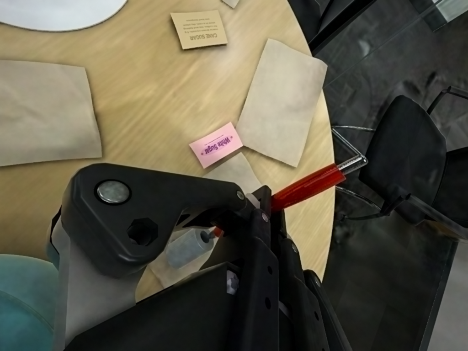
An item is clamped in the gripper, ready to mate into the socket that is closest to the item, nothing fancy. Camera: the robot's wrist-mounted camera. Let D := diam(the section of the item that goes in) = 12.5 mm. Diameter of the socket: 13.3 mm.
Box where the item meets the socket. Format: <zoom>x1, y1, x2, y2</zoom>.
<zoom>160, 190, 260, 290</zoom>
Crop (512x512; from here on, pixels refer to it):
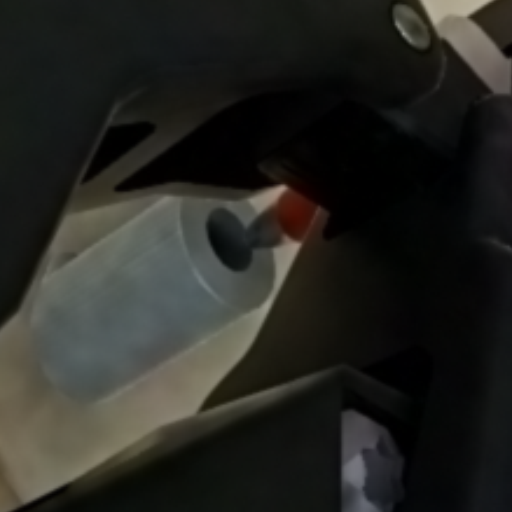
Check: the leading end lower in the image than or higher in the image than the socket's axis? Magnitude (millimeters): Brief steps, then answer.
Leading end at (250, 238), socket at (229, 239)
Gap along the axis ≈ 4.1 mm
Pushed straight in, it lands at (235, 248)
Its miss has a component of 10.7 px toward the bottom of the picture
Scale that way ≈ 5.19 px/mm
Offset = 10.7 / 5.19 = 2.1 mm
=> 2.1 mm lower
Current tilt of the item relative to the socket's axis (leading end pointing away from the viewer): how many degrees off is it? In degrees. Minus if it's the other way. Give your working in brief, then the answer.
If it were straight, the item would be seen about 58° from end-on
It's seen about 39° from end-on
Its rear end leans 58 - 39 = 19° toward the viewer, so its leading end points away from the viewer
=> 19
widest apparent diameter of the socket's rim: 69 px
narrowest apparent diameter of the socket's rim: 38 px
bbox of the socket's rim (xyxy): [206, 207, 252, 271]
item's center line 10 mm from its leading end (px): (281, 222)
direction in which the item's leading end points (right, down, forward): [-0.68, 0.51, 0.52]
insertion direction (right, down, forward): [-0.79, 0.57, 0.21]
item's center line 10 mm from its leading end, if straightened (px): (289, 213)
